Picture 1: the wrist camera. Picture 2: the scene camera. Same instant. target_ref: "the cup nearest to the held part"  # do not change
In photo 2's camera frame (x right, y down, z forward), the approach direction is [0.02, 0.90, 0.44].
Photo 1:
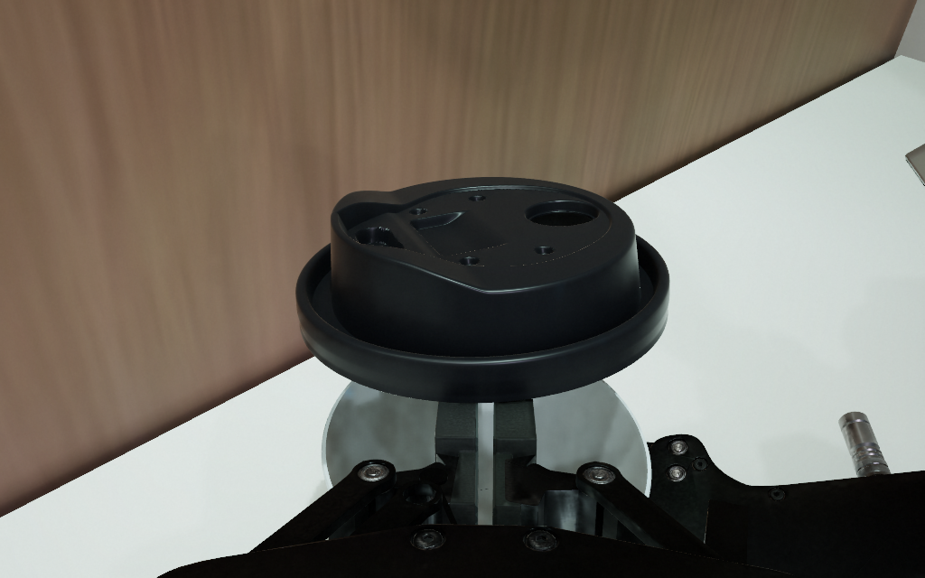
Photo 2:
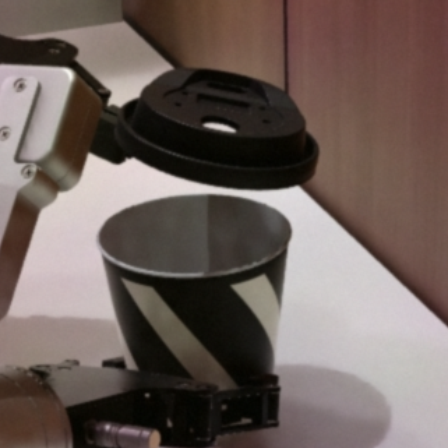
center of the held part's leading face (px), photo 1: (482, 300)
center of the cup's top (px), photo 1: (487, 440)
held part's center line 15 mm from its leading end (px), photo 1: (480, 244)
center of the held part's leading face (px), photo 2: (215, 149)
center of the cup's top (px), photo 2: (194, 231)
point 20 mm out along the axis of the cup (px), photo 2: (192, 190)
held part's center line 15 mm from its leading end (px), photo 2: (222, 117)
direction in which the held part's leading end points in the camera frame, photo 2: [-0.19, 0.89, 0.41]
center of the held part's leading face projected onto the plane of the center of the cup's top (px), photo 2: (219, 231)
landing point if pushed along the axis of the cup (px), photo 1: (470, 411)
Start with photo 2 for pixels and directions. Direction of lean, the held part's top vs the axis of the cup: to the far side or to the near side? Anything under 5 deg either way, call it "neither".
neither
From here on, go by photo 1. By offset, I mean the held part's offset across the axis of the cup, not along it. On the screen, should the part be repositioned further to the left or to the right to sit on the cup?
It should be repositioned further to the right.
